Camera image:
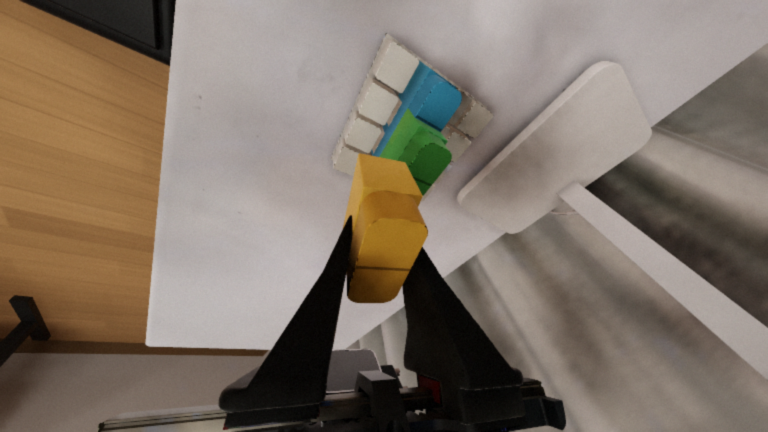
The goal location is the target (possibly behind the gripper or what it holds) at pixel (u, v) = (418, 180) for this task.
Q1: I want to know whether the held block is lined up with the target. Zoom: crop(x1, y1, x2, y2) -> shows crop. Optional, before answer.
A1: crop(220, 40, 530, 350)
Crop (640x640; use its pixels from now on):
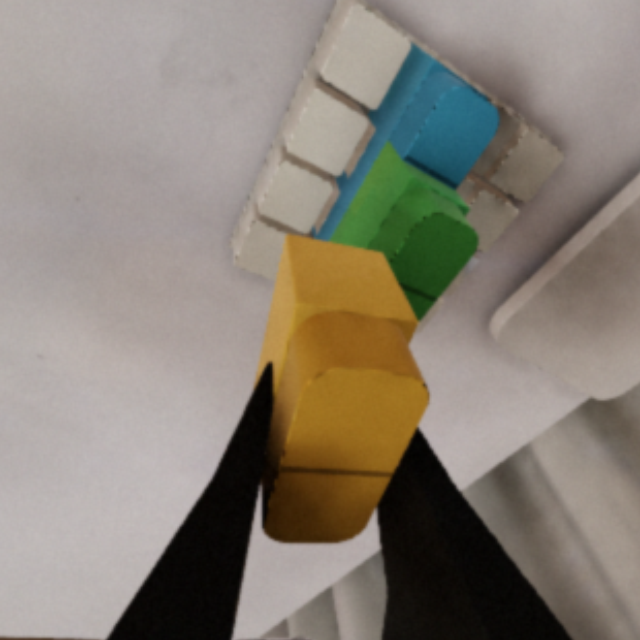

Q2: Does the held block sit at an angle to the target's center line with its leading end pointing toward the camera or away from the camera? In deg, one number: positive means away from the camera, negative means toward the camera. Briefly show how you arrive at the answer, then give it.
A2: If it were straight, the held block would be seen about 40° from end-on
It's seen about 35° from end-on
Its tail end leans 40 - 35 = 5° toward the camera, so its leading end points away from the camera
Answer: 5

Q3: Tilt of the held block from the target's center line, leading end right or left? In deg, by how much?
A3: left, 1°

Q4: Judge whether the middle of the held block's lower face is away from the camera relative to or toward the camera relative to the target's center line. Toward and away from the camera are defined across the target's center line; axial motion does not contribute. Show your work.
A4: Leading end at [311, 331], target at [409, 289]
Gap along the axis ≈ 22.9 mm
Pushed straight on, it lands at [304, 290]
Its miss has a component of 32.6 px toward the camera
Scale that way ≈ 2.2 px/mm
Offset = 32.6 / 2.2 = 14.8 mm
Answer: toward

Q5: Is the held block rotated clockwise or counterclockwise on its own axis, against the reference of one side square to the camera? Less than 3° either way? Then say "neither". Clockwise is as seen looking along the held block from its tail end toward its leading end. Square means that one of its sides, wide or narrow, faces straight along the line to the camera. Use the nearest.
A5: clockwise

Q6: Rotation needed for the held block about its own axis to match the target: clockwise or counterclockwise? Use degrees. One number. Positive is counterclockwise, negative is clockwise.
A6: -14

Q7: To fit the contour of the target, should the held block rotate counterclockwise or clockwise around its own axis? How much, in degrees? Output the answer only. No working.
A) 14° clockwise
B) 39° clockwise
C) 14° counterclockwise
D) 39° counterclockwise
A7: A
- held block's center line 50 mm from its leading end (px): [333, 447]
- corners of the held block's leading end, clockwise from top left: [285, 232], [384, 252], [331, 404], [251, 396]
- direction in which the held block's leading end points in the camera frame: [-0.15, -0.62, 0.77]
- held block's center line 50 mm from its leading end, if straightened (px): [335, 459]
